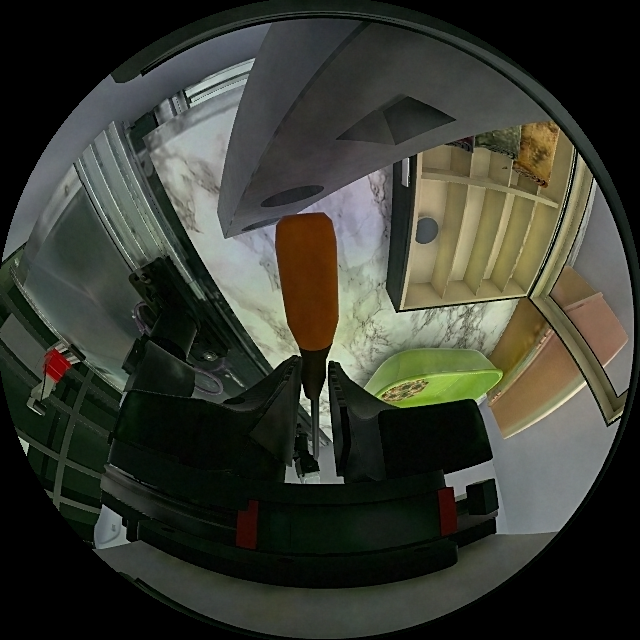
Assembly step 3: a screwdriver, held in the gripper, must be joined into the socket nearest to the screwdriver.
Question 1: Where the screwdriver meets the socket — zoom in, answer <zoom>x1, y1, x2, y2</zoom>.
<zoom>180, 140, 480, 440</zoom>
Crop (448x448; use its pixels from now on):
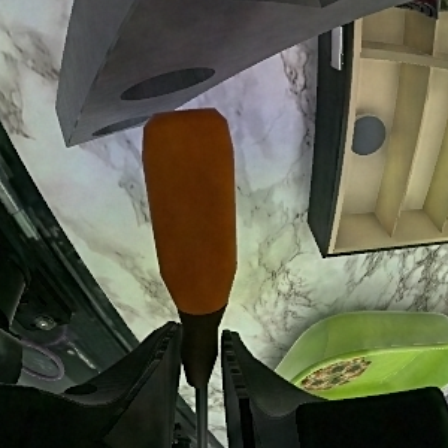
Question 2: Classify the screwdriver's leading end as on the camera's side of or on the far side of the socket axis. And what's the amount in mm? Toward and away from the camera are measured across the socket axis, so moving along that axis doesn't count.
Can't tell exactly from this view: probably between 14.0 mm to the camera's side and 4.0 mm to the camera's side. A closer look or another angle would help.
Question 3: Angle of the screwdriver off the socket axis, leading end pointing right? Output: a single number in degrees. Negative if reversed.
12
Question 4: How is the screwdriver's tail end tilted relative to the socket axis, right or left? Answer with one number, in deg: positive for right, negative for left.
-12
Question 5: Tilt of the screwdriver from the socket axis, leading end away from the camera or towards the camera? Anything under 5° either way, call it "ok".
towards
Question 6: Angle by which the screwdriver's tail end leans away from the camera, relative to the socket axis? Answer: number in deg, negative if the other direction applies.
8
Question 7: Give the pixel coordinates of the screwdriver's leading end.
(185, 108)
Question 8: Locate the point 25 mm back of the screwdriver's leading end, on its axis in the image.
(189, 189)
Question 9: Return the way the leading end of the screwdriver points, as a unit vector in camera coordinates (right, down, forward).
[-0.04, -0.89, -0.46]
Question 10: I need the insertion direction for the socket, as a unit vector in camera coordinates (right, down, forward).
[-0.26, -0.90, -0.34]
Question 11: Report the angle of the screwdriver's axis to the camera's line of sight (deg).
90
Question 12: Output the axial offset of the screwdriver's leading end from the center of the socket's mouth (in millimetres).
10.5
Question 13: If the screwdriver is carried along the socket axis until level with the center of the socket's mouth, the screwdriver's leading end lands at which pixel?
(175, 76)
